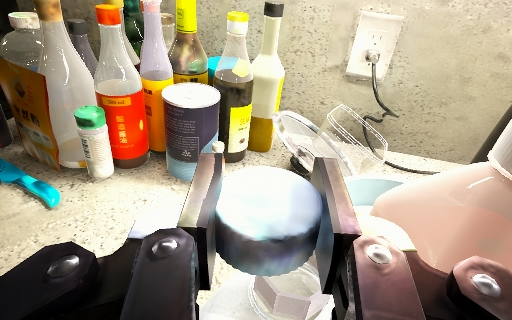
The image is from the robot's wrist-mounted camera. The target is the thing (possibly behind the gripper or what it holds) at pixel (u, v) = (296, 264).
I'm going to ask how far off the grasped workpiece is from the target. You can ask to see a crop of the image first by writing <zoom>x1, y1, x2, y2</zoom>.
<zoom>140, 90, 370, 320</zoom>
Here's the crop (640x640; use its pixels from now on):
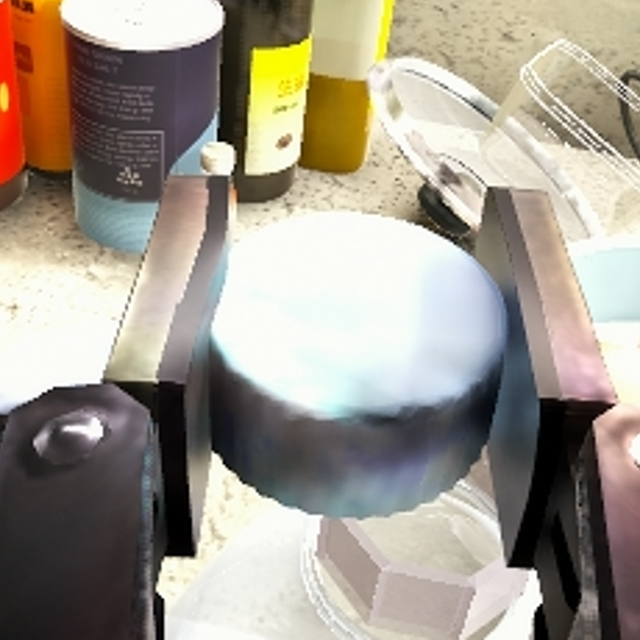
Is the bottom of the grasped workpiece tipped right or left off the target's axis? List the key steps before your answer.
Bottom at [344, 396]
10 mm back along its center line: [350, 329]
If it were straight, that would be at [355, 329]
The difference has a component of 5.2 px left
At about 9.52 px/mm, that's 5.2 / 9.52 = 0.5 mm
Its top leans asin(0.5 / 10) = 3° that way, so its bottom points right
Answer: Right
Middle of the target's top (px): [434, 484]
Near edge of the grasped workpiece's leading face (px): [309, 517]
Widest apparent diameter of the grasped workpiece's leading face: 293 px
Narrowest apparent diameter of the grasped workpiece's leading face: 221 px
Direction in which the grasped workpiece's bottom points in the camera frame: [-0.05, 0.83, 0.56]
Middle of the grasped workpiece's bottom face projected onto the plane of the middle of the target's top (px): [332, 470]
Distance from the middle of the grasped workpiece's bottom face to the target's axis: 12.3 mm
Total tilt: 3 deg
